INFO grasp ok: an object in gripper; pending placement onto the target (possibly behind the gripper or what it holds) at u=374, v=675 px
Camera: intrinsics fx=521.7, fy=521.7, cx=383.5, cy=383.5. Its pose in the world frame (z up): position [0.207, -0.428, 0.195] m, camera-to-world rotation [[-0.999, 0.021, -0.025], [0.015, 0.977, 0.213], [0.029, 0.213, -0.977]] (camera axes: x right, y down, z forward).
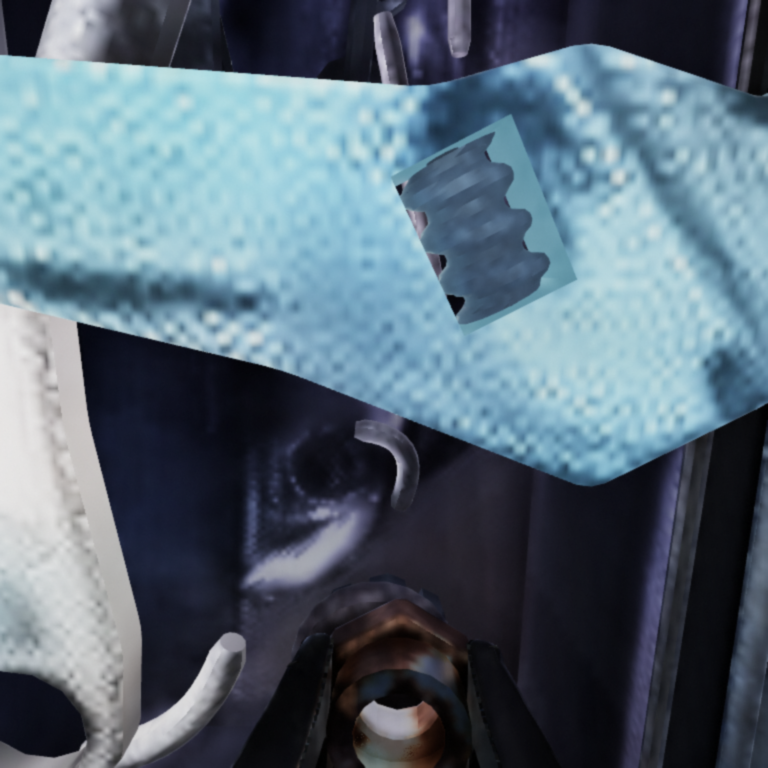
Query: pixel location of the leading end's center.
(398, 669)
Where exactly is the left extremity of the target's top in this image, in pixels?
(292, 680)
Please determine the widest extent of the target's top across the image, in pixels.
160
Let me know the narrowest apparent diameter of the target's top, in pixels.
136
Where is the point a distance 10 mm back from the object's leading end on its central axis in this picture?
(398, 709)
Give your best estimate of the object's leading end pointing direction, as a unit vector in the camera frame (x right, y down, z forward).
[0.03, -0.09, 1.00]
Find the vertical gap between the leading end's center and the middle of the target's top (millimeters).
2.9
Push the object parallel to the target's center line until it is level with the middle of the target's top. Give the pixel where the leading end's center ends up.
(397, 657)
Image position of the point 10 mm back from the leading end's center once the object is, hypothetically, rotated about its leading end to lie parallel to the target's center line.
(402, 715)
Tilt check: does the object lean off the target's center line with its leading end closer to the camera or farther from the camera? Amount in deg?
7 degrees farther
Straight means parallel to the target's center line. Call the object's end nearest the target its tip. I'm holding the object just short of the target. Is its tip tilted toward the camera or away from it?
Away from the camera.
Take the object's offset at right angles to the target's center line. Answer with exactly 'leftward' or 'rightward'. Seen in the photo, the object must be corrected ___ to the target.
leftward
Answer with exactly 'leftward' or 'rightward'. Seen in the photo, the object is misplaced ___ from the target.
rightward
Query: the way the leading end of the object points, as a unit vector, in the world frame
[-0.05, 0.12, -0.99]
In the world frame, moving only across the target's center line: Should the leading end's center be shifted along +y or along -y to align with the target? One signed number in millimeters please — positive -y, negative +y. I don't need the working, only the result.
-3.6
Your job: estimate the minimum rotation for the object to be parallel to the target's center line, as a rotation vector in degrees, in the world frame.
[-7, -3, 0]
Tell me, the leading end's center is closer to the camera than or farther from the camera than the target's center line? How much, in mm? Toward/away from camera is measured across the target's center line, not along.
3.5 mm closer
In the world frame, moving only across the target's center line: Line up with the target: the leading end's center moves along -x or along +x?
+x
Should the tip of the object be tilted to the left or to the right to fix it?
The tip should be tilted to the left.
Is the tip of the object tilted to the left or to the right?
The tip is tilted to the right.
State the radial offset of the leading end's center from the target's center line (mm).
5.7
